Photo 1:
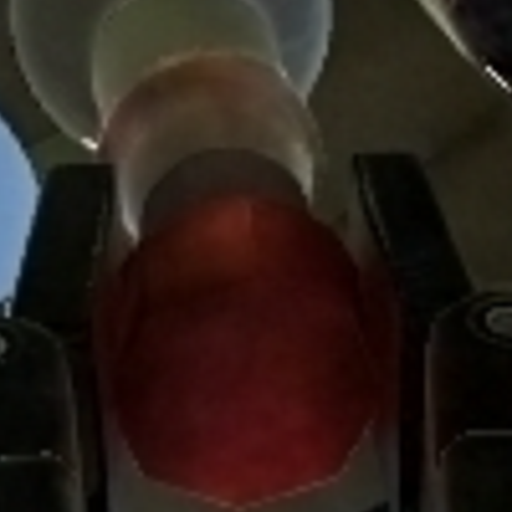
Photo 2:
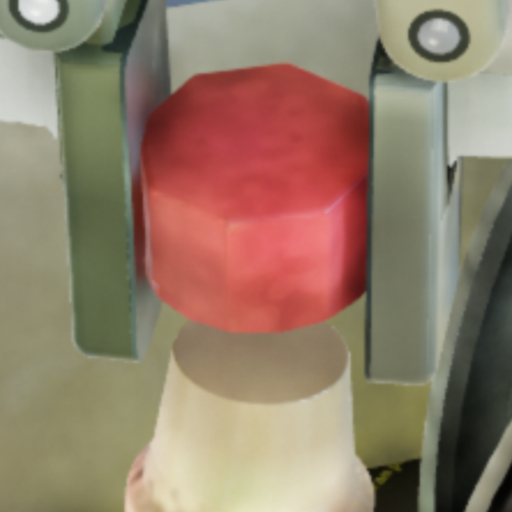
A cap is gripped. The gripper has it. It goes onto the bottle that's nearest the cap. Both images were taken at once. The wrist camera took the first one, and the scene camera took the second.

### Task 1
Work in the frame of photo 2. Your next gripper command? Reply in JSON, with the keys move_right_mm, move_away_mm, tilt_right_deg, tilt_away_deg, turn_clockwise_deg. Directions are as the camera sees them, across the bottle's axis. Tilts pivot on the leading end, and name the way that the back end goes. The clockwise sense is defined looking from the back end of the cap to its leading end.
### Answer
{"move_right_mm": 0.6, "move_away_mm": 2.3, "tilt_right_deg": 4, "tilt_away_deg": 7, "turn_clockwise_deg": 0}
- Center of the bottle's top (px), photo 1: [226, 230]
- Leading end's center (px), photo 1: [237, 309]
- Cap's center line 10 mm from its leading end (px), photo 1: [242, 369]
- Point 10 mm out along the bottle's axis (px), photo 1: [236, 269]
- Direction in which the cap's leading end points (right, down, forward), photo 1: [-0.05, -0.51, 0.86]
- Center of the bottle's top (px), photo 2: [261, 351]
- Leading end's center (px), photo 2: [262, 251]
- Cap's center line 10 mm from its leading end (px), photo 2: [259, 175]
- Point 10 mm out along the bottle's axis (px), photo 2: [267, 272]
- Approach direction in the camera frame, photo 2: [-0.05, 0.82, 0.57]
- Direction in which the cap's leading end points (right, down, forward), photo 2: [0.03, 0.75, 0.66]
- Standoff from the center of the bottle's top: 14 mm
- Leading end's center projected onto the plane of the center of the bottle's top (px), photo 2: [254, 364]
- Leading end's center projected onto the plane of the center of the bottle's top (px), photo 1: [224, 252]
